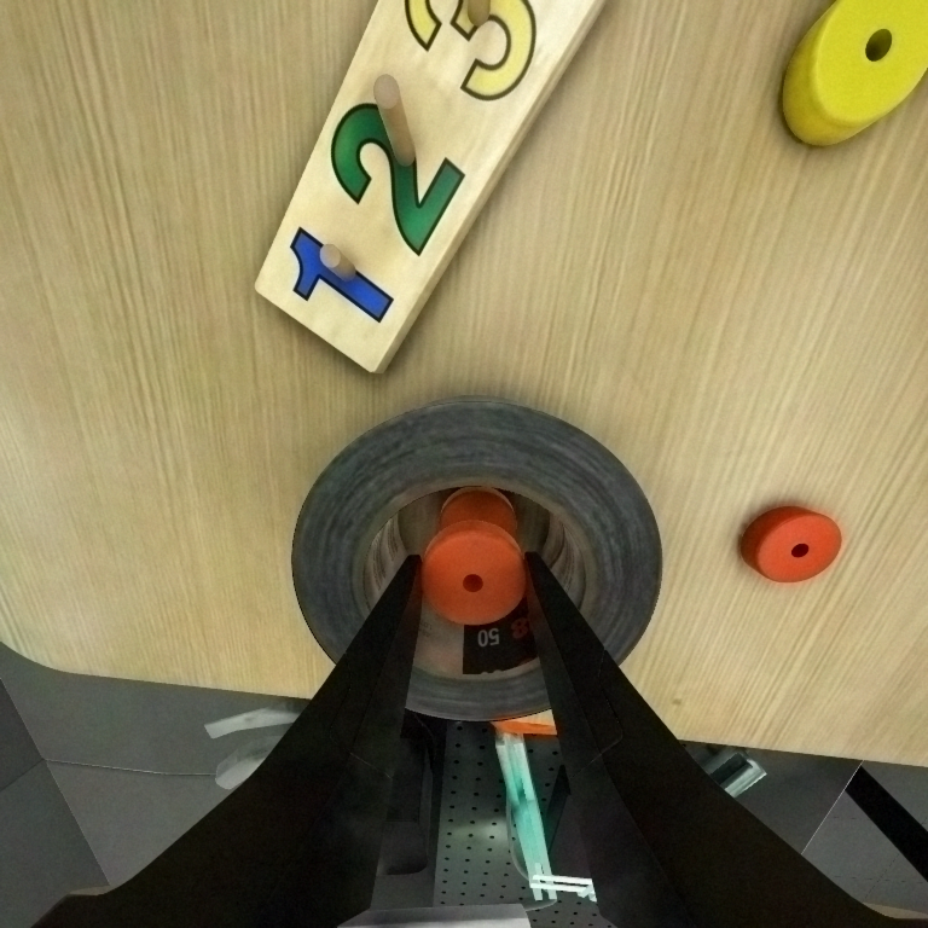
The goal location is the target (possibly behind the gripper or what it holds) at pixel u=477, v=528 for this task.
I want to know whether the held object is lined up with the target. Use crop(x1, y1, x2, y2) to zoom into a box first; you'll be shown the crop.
crop(370, 470, 560, 660)
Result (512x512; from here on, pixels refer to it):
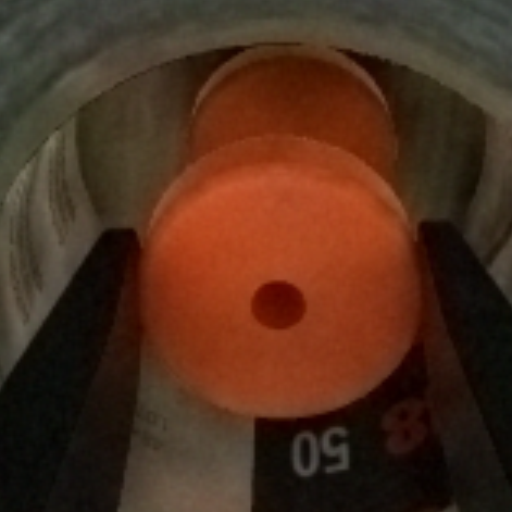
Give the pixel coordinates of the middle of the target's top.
x=290, y=158
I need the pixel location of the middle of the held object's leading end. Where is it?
x=279, y=255
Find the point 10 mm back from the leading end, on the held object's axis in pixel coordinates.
x=279, y=300
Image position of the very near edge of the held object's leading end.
x=276, y=131
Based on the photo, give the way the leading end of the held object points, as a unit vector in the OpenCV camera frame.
[0.03, -0.22, 0.98]
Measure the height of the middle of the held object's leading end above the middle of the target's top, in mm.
27.8
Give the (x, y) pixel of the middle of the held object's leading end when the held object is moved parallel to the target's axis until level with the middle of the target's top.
x=278, y=157
